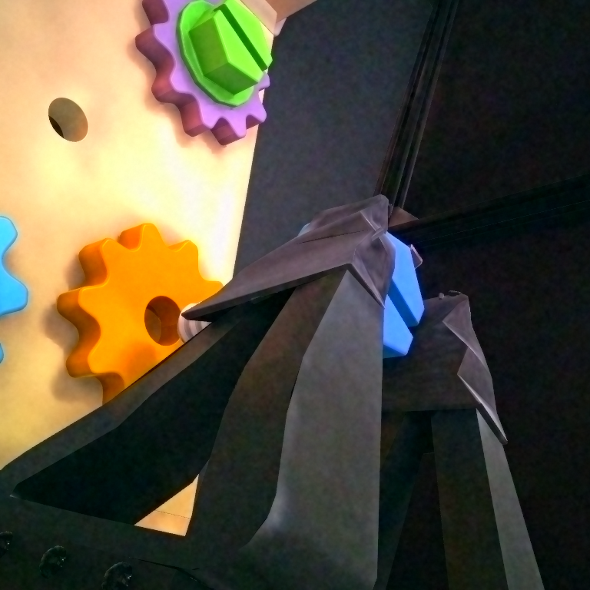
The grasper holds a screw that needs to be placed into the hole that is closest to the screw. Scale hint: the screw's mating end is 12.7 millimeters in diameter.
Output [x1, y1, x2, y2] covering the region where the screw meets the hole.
[120, 260, 250, 390]
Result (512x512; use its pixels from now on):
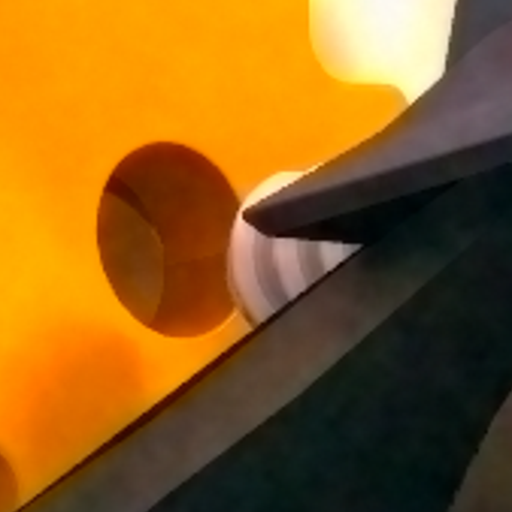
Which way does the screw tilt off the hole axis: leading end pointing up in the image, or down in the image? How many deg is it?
Up, 0.9 deg
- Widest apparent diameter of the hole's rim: 197 px
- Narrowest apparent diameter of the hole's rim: 148 px
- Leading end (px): (281, 255)
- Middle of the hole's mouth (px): (176, 239)
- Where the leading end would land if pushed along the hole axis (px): (155, 283)
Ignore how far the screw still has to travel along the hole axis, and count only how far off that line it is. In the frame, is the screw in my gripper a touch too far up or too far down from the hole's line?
down
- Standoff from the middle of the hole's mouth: 12.2 mm
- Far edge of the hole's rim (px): (247, 224)
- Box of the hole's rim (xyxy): [98, 143, 250, 337]
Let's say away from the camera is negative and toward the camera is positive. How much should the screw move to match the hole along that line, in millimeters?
-2.7 mm
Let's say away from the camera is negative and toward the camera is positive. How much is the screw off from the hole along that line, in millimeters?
+2.7 mm
